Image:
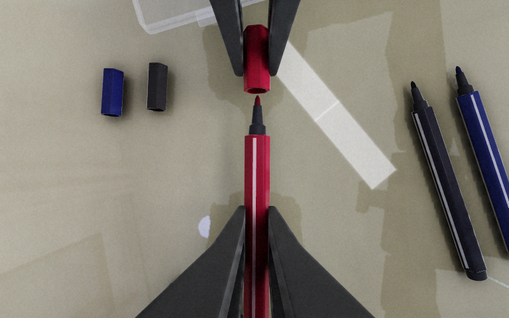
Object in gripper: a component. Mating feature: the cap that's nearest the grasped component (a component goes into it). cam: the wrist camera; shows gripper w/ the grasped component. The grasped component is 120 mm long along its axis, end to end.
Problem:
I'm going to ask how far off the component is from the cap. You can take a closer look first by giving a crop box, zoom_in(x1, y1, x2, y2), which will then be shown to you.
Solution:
zoom_in(200, 60, 320, 180)
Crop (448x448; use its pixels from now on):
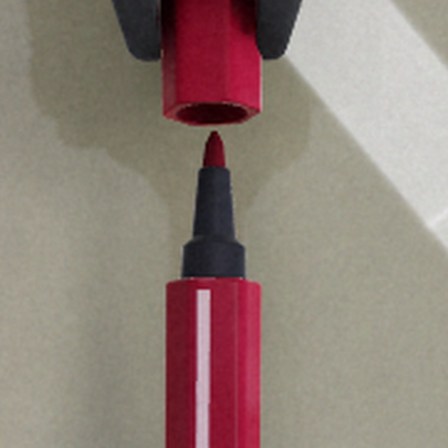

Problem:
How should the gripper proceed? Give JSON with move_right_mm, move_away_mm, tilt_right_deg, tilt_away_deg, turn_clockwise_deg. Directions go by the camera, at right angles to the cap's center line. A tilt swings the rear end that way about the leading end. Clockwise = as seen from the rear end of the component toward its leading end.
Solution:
{"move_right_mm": -0.3, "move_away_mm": 0.4, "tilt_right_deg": 1, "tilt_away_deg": 1, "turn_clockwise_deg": 0}

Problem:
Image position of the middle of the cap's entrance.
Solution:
[211, 114]

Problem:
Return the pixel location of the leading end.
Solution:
[214, 130]

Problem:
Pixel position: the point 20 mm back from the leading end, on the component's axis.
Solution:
[213, 303]

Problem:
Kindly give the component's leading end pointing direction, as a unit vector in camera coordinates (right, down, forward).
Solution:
[0.01, -1.00, 0.01]

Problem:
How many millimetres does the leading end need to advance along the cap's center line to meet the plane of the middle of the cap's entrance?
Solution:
2.0 mm

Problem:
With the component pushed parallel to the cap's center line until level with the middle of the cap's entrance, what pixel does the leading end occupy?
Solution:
[214, 113]

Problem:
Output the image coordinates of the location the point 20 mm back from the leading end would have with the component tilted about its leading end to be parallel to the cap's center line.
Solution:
[216, 303]

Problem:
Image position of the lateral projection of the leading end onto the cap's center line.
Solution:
[211, 131]
